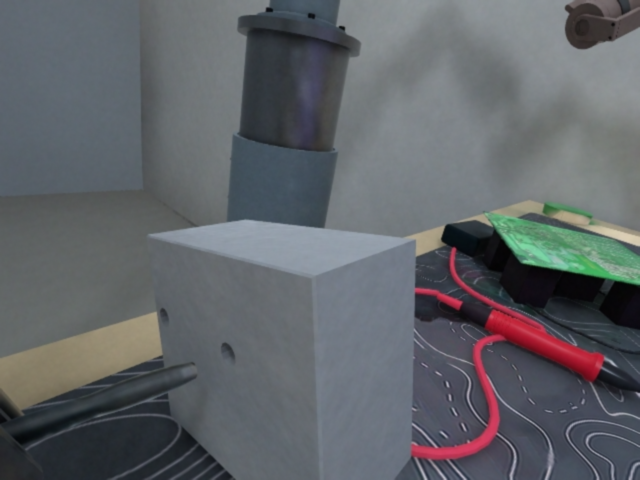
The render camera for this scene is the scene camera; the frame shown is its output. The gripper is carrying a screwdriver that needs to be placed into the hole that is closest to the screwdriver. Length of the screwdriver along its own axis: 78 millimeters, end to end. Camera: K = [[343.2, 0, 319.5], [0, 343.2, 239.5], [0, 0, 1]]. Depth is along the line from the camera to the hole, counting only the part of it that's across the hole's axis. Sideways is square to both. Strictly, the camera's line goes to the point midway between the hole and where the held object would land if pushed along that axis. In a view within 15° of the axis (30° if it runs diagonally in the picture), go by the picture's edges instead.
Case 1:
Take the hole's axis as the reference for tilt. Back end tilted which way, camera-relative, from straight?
Toward the camera.

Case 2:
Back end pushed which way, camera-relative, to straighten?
Away from the camera.

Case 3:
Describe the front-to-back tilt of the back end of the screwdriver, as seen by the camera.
Leaning toward the camera

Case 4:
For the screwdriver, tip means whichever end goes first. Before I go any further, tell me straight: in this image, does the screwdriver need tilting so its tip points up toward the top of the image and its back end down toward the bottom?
Yes

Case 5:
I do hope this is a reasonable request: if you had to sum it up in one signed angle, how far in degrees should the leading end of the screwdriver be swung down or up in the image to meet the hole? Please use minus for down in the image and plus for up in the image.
+6°

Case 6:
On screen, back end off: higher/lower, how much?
Higher, 6°

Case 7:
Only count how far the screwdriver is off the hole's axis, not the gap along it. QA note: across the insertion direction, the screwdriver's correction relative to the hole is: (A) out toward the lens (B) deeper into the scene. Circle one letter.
A

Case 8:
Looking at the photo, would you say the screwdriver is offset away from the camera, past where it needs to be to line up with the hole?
Yes

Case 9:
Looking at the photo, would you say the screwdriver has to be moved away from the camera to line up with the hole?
No
